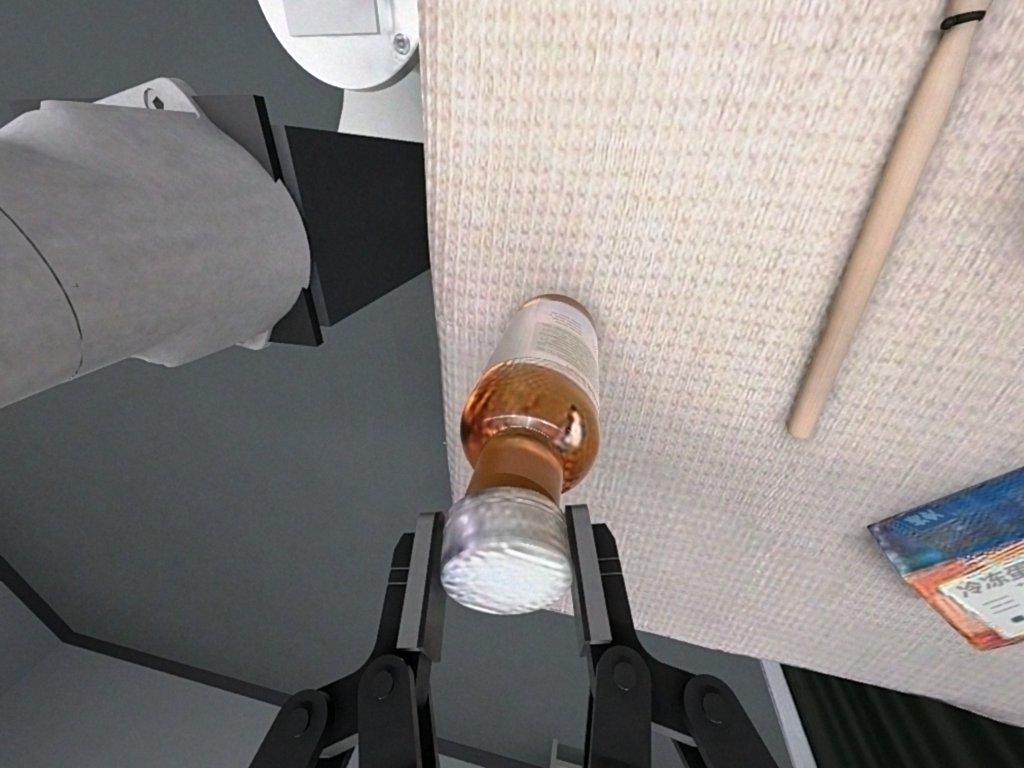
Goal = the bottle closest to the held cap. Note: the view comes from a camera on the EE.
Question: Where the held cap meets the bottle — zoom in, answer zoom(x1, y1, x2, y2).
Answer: zoom(390, 420, 600, 630)
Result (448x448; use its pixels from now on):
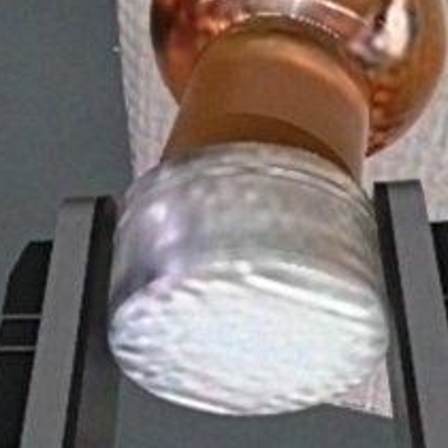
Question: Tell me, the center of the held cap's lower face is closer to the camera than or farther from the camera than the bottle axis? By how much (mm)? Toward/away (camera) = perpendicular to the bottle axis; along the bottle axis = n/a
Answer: 0 mm
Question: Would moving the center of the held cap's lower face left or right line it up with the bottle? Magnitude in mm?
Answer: 0 mm
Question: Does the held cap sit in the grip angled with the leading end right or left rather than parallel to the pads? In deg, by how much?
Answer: 0 deg
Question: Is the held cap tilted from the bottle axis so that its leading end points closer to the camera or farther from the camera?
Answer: closer
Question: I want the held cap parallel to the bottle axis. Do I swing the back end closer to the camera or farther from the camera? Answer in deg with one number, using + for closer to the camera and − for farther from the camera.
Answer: 2
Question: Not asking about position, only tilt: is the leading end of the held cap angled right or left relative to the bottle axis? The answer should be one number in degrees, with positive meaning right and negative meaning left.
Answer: -13
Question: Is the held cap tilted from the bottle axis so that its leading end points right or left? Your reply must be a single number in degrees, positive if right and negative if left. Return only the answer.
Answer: -13
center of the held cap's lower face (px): (246, 229)
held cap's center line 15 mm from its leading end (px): (245, 320)
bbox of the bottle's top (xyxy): [158, 112, 361, 263]
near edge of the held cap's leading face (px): (272, 142)
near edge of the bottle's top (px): (277, 117)
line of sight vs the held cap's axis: 54 deg
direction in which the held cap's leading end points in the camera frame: [0.00, -0.56, 0.83]
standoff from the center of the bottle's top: 8 mm
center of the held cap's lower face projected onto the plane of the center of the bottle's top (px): (257, 192)
